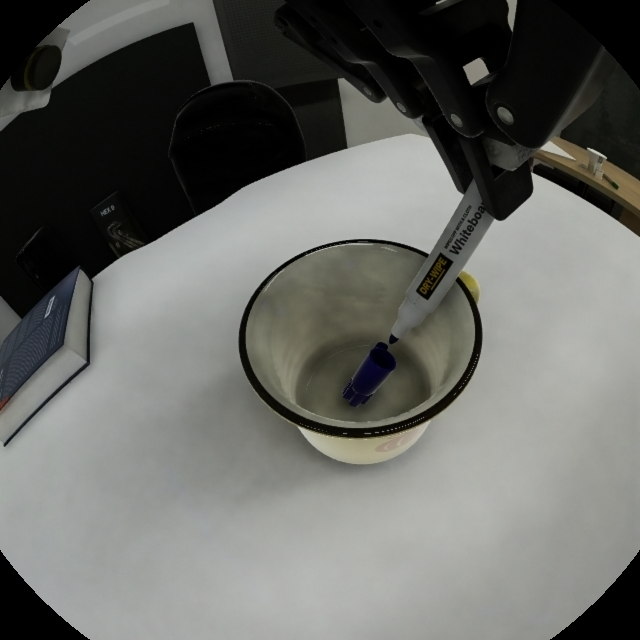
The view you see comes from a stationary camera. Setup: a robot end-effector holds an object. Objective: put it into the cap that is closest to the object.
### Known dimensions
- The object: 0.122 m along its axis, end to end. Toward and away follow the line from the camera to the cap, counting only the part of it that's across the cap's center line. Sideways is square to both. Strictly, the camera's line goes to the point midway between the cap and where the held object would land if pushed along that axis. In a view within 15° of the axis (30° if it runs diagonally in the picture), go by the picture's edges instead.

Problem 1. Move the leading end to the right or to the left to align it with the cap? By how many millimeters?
right, 1.9 mm
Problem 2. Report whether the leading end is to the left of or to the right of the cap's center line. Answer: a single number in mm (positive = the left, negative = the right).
1.9
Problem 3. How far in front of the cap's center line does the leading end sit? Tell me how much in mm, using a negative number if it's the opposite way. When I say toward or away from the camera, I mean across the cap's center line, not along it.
-3.1
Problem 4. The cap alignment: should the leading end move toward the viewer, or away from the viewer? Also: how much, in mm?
toward, 3.1 mm
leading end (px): (390, 343)
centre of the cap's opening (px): (383, 358)
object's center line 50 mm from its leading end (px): (445, 262)
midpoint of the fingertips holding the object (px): (495, 192)
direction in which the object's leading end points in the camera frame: [-0.33, 0.71, 0.62]
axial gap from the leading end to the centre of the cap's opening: 8.0 mm
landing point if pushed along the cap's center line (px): (382, 353)
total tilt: 0°
